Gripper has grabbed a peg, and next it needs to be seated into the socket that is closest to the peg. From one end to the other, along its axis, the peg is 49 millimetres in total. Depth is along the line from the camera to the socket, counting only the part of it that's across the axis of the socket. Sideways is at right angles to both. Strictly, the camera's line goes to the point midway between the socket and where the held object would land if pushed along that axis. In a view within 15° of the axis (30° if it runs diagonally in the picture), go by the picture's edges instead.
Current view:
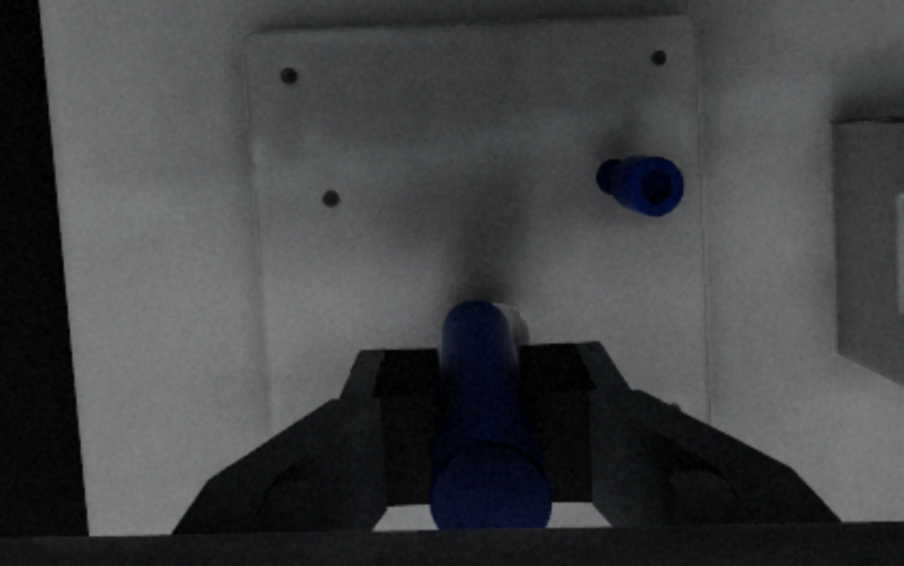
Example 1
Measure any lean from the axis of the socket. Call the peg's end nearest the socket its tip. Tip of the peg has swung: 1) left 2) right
2
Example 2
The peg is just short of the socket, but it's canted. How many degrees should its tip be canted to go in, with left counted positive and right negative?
+7°
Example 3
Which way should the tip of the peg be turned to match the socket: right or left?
Left
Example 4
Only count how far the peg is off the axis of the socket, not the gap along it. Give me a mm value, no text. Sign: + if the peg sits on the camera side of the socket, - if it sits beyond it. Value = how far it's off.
5.3
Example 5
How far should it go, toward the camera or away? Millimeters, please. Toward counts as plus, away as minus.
-5.3 mm
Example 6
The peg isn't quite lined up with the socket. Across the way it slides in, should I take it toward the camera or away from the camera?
away
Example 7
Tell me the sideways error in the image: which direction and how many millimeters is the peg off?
Left, 3.8 mm
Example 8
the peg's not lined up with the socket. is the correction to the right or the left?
to the right
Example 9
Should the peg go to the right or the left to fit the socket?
It should go to the right.
